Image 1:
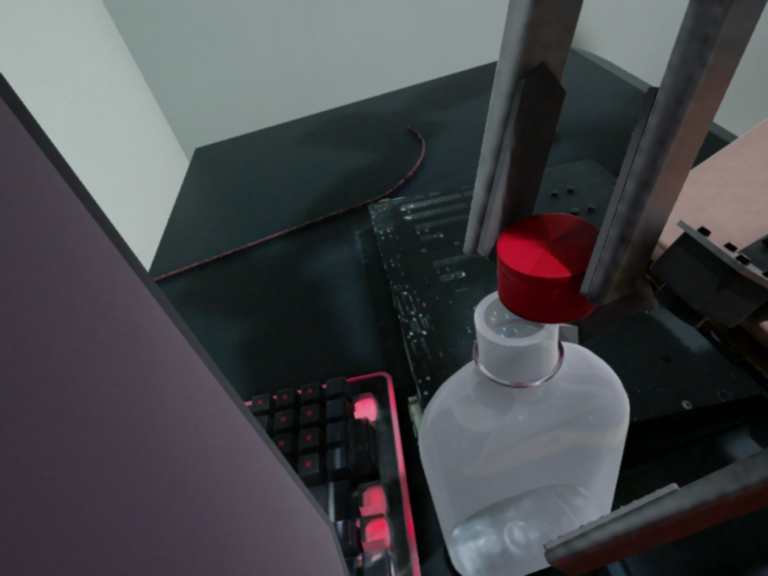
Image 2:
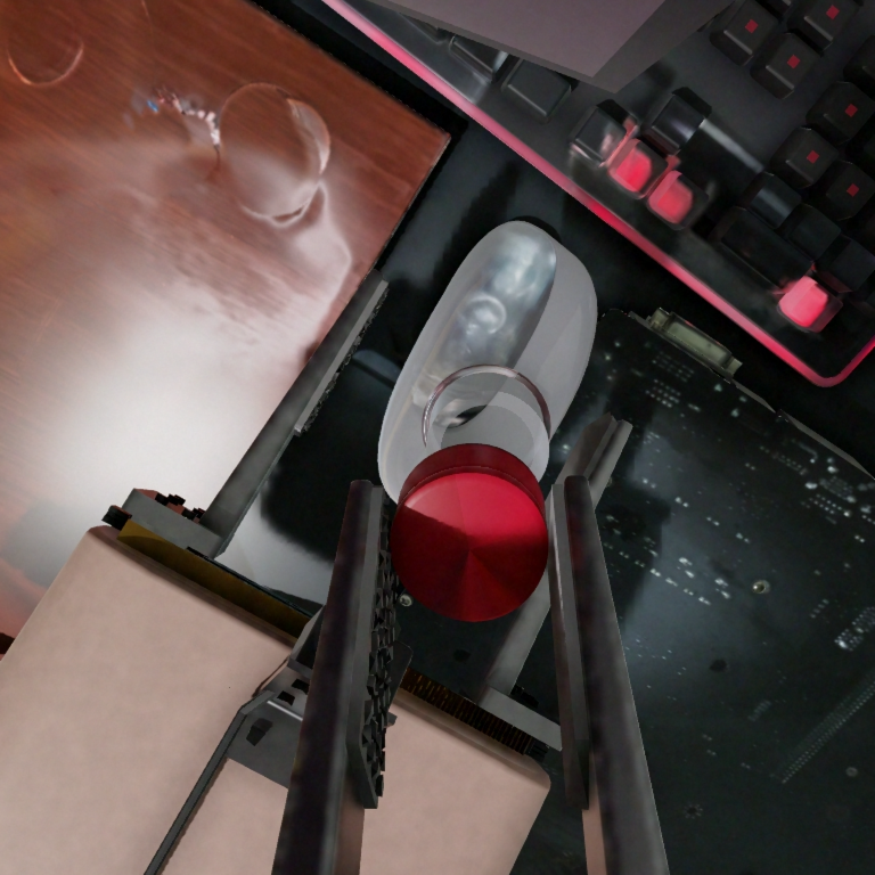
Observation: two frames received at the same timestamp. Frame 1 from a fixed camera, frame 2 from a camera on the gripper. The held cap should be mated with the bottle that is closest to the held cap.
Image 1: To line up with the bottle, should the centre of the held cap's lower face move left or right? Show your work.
Leading end at (548, 287), bottle at (515, 315)
Gap along the axis ≈ 3.3 mm
Pushed straight on, it lands at (548, 295)
Its miss has a component of 33.2 px right
Scale that way ≈ 3.38 px/mm
Offset = 33.2 / 3.38 = 9.8 mm
Final answer: Left

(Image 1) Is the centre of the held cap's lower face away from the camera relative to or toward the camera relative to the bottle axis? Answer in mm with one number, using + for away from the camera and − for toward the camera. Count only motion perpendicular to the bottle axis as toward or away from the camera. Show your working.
Image 1: leading end at (548, 287), bottle at (515, 315)
Image 2: leading end at (471, 514), bottle at (487, 450)
Let g be the gap along the axis, d the offset away from image 1's camera, and s the offset to the right in image 1
s ≈ 9.8 mm
In image 1 it looks 8.1 mm out along the axis: 0.7 g + 0.72 d - 0.03 s = 8.1
In image 2 it looks -3.8 mm across the axis (right is positive): 0.53 d - 0.85 s = -3.8
Solving: g = 3.2 mm, d = 8.5 mm
Final answer: 8.5

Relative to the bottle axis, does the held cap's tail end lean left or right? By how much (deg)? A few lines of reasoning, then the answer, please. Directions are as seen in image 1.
Leading end at (548, 287)
10 mm back along its center line: (549, 262)
If it were straight, that would be at (548, 262)
The difference has a component of 0.6 px right
At about 3.6 px/mm, that's 0.6 / 3.6 = 0.2 mm
Its tail end leans asin(0.2 / 10) = 1° that way, so its leading end points left
Final answer: 1° right
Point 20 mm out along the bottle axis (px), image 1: (512, 265)
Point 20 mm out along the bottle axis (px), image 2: (489, 482)
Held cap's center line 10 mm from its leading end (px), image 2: (470, 533)
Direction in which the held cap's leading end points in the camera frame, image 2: [0.06, -0.27, 0.96]
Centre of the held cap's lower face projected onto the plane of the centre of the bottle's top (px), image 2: (471, 509)
